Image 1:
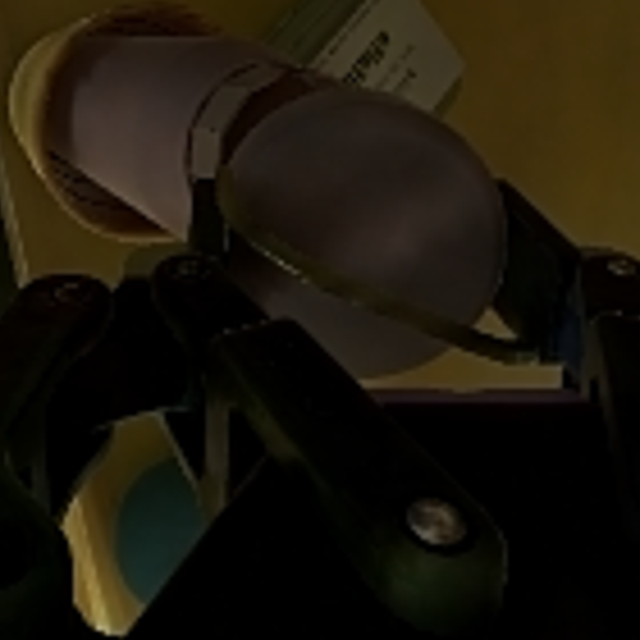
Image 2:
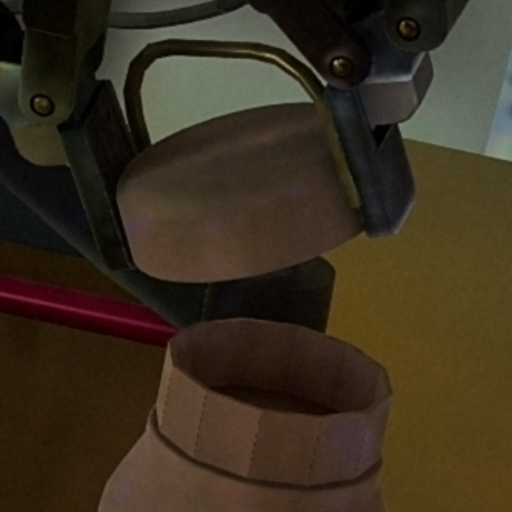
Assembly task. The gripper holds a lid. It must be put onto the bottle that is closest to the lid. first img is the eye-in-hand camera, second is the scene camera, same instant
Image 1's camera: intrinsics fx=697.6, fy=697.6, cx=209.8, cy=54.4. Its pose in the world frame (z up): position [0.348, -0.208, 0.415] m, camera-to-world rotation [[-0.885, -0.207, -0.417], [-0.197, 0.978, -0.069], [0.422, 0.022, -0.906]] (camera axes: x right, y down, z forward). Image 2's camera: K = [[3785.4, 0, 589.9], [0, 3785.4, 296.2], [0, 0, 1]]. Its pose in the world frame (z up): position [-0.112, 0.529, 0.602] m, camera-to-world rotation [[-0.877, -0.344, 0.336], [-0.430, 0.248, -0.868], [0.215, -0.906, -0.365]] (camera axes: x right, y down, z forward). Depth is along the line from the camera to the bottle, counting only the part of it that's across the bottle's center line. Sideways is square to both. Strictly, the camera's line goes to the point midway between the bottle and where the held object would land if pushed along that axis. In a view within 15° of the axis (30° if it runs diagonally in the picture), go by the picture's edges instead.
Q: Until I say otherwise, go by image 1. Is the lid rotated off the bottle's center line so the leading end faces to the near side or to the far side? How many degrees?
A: Far side, 20 degrees
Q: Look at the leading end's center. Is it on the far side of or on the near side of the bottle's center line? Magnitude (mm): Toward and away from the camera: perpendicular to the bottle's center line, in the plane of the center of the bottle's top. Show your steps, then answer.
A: Image 1: leading end at [346, 215], bottle at [301, 162]
Image 2: leading end at [261, 227], bottle at [280, 366]
Let g be the gap along the axis, d the offset away from image 1's camera, and s the offset downward in image 1
s ≈ 8.8 mm
In image 1 it looks 13.0 mm out along the axis: 0.56 g + 0.83 d - 0.03 s = 13.0
In image 2 it looks 30.1 mm out along the axis: 0.92 g - 0.22 d - 0.33 s = 30.1
Solving: g = 34.2 mm, d = -7.1 mm
Answer: Near side, 7.1 mm
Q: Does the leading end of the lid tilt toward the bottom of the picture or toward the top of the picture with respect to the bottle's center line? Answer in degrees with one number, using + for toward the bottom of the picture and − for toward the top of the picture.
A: -14
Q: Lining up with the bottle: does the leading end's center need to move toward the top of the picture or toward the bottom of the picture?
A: Up
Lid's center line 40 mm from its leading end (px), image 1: [397, 301]
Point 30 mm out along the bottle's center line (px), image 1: [369, 183]
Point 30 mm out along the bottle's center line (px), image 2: [305, 248]
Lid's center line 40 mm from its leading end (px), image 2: [217, 64]
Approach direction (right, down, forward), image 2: [-0.22, 0.91, 0.37]
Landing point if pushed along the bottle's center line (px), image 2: [234, 363]
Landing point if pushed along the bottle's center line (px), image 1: [270, 186]
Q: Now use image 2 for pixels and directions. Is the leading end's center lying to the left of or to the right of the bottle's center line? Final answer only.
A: Left
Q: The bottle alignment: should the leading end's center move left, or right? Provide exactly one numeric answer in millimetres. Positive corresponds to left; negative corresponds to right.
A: -10.7
